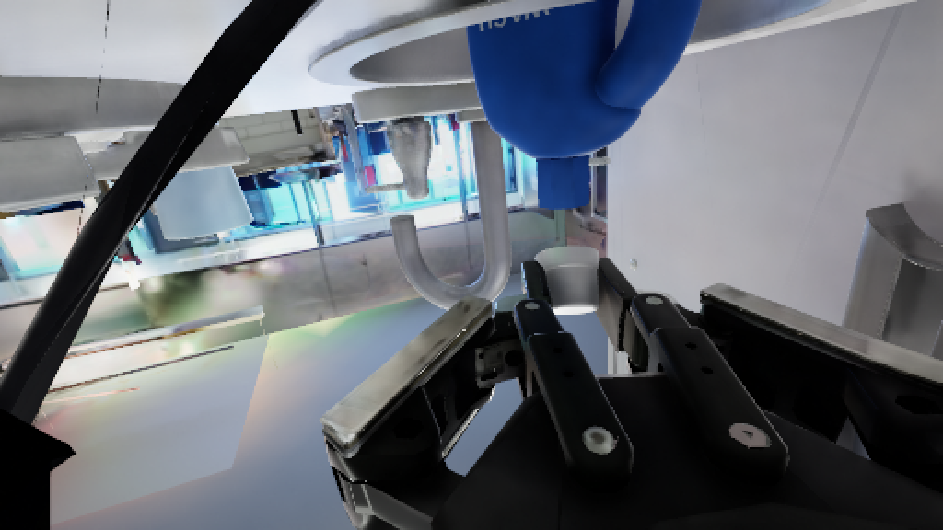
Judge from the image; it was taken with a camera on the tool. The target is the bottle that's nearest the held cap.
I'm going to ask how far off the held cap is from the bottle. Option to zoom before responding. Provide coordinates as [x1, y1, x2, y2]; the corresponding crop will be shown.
[460, 180, 650, 370]
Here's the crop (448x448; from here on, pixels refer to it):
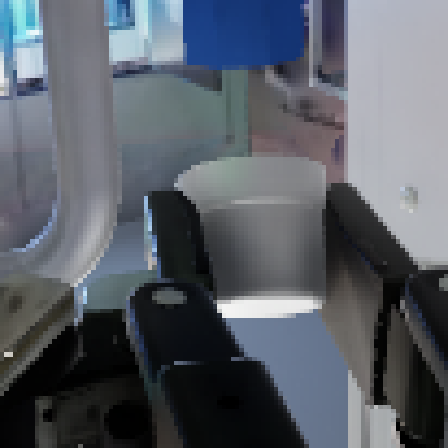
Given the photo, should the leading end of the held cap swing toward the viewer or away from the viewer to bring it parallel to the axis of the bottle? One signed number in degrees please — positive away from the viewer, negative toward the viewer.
-36
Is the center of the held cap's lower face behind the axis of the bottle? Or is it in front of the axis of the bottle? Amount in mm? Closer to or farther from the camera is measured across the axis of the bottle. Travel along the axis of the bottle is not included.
Can't tell exactly from this view: somewhere between 6.0 mm in front and 8.0 mm behind. I'd look again from closer, or from another side.
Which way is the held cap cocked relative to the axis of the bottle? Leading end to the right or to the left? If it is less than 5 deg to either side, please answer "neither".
neither
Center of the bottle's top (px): (243, 54)
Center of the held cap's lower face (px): (249, 176)
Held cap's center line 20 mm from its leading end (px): (258, 290)
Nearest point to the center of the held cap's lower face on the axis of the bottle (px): (248, 177)
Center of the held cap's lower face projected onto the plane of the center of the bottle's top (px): (244, 54)
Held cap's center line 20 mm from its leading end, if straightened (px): (253, 281)
